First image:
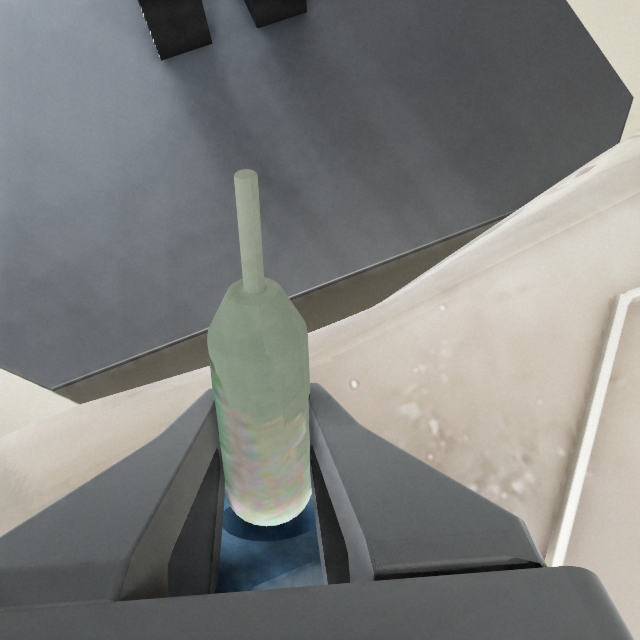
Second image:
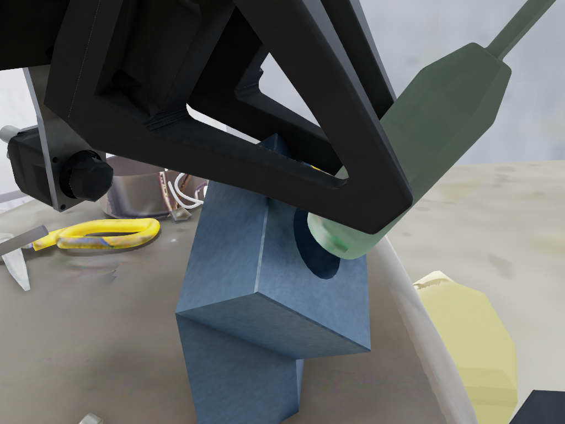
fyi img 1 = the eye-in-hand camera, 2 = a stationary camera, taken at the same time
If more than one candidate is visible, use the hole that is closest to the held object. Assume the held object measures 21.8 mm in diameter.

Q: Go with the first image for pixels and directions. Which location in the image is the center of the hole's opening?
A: (271, 515)
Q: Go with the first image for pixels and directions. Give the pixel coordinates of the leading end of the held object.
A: (269, 492)
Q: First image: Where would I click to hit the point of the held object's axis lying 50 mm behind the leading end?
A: (257, 329)
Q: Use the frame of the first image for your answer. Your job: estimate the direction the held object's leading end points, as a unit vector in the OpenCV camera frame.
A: [0.00, 0.81, 0.58]
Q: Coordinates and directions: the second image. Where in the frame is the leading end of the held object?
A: (335, 233)
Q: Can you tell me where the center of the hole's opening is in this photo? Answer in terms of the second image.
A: (318, 239)
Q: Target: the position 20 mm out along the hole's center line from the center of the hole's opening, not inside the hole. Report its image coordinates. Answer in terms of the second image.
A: (376, 220)
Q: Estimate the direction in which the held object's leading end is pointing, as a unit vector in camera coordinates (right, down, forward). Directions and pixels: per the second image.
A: [-0.46, 0.65, 0.60]
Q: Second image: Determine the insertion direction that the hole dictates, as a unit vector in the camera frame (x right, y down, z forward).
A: [-0.77, 0.31, 0.56]
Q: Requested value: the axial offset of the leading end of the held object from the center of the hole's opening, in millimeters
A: 6.1 mm
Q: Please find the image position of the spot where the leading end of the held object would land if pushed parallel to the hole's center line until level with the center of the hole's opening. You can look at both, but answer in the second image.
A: (318, 238)
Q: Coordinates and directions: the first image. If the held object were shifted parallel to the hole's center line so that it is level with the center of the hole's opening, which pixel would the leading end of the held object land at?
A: (270, 515)
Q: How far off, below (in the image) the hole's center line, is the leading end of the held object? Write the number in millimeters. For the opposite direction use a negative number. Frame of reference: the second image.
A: -0.2
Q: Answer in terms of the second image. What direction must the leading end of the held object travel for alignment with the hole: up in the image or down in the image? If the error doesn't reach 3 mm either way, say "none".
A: none
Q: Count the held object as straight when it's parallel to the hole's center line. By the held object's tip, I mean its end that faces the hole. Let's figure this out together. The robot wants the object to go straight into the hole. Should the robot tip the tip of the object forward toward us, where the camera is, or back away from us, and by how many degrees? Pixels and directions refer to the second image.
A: Forward toward us, 10 degrees.
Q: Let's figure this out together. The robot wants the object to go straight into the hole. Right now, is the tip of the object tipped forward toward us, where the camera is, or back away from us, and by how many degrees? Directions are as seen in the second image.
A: Back away from us, 10 degrees.
